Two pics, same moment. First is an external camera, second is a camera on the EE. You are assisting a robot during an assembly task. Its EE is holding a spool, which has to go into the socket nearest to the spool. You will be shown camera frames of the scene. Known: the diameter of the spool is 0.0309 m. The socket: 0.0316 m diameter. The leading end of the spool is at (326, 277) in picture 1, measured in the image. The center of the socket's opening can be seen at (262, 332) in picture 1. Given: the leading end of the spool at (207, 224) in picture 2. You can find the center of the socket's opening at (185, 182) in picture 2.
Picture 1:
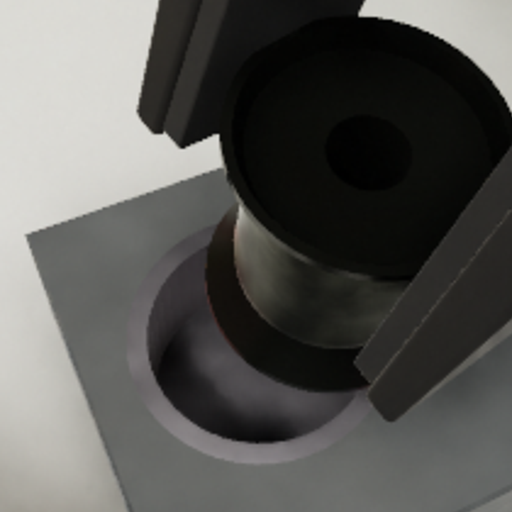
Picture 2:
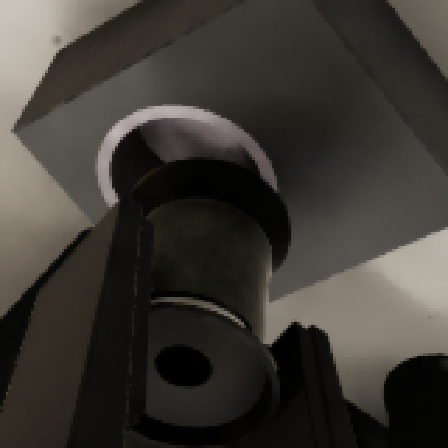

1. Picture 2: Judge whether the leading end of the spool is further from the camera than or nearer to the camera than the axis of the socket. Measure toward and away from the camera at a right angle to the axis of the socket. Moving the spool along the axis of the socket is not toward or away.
Nearer

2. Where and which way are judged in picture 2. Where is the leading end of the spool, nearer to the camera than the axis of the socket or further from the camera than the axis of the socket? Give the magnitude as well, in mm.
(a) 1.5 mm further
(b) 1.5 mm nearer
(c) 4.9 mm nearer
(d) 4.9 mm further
c

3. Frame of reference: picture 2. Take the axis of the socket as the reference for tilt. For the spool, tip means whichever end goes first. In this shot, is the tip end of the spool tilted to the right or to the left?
It's tilted to the left.

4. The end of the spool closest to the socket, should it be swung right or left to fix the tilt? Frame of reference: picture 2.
It should be swung right.

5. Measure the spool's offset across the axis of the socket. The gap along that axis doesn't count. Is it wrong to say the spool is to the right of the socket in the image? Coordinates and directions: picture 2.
No

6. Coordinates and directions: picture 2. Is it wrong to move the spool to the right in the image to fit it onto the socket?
Yes

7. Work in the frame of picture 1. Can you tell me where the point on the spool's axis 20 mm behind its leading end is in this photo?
(351, 203)

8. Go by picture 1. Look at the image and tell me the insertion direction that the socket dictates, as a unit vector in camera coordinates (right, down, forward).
[-0.11, 0.52, 0.85]

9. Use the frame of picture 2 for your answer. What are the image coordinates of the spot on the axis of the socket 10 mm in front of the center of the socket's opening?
(174, 217)

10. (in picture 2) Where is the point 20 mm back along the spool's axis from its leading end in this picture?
(192, 311)

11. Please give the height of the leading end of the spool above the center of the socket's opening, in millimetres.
14.1

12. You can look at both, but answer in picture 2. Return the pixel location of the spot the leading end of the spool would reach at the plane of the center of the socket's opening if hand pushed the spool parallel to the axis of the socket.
(221, 174)

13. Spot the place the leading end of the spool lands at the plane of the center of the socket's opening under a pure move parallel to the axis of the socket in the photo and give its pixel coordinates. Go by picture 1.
(318, 322)

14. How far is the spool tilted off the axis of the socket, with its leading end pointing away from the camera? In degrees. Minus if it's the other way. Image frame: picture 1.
1
